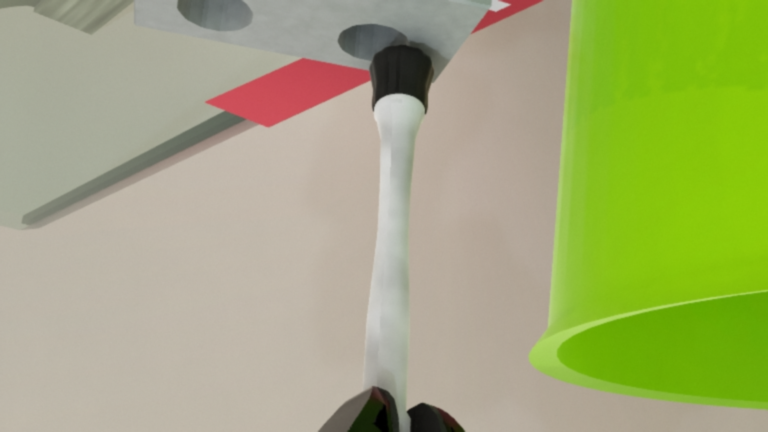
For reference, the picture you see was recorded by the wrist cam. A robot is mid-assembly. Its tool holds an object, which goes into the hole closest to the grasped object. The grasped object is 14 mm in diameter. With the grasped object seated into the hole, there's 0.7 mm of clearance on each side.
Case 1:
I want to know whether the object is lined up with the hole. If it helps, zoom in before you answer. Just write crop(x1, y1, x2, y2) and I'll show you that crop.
crop(260, 0, 580, 320)
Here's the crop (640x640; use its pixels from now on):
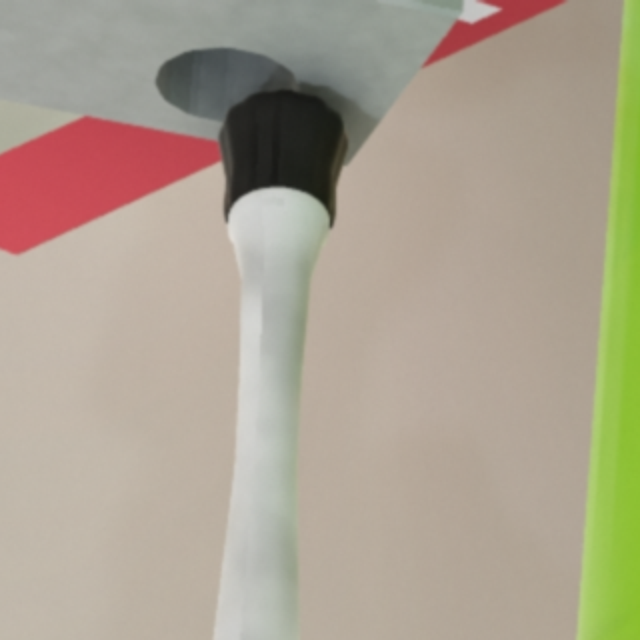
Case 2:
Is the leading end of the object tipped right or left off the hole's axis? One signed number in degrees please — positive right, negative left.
-0.2
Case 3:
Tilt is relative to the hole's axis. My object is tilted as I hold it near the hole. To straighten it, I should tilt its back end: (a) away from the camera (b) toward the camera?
a
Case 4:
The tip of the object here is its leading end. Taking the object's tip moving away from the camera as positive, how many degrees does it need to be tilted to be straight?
-14.7°
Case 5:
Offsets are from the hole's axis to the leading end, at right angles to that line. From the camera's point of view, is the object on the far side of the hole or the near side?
The far side
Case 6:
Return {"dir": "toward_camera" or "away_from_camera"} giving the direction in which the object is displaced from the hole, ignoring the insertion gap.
{"dir": "away_from_camera"}
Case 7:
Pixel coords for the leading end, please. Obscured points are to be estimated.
[283, 131]
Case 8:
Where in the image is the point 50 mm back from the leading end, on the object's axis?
[263, 525]
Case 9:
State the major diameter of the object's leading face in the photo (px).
129 px
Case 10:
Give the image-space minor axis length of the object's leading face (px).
89 px
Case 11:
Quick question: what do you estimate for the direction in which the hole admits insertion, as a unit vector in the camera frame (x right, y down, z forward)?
[0.06, -0.95, 0.32]
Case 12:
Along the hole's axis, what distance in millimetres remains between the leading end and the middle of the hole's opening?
3.0 mm
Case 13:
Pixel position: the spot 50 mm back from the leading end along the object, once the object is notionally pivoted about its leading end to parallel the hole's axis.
[255, 573]
